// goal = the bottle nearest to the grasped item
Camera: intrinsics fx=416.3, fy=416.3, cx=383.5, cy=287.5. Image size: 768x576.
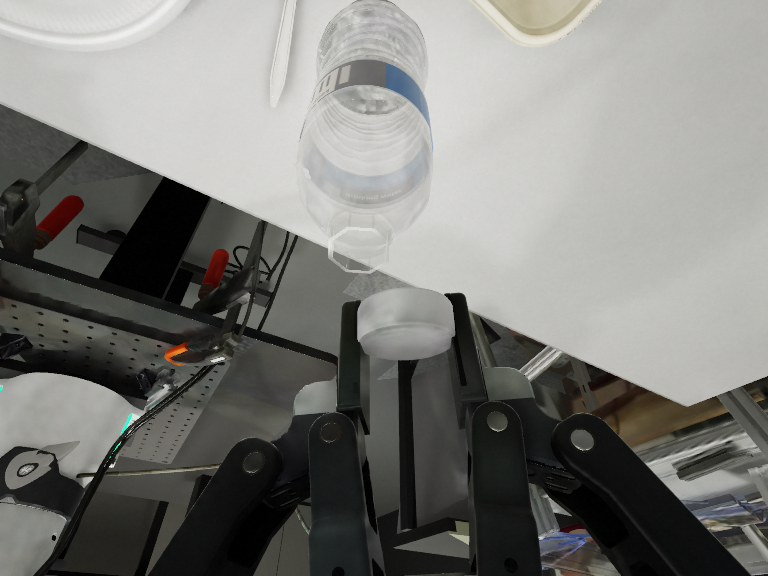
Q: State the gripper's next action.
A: Tilt the grasped item's rear end 2° to the left and 12° nearer to the camera, pivoting on its leading end. Shift the grasped item 15.4 mm to the left and 3.0 mm further from the camera. Then slide it straight on.
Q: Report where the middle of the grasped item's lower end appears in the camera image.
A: (404, 308)
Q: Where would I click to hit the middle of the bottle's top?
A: (360, 251)
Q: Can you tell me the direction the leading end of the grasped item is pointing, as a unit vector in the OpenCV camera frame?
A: [-0.03, -0.87, 0.49]
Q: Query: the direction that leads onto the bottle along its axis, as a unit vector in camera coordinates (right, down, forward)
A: [0.01, -0.75, 0.67]
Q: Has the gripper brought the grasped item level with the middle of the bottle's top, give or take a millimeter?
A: No
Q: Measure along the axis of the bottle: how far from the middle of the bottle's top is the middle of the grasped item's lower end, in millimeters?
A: 29.0 mm
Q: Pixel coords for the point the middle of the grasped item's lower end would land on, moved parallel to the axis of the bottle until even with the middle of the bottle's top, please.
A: (402, 246)
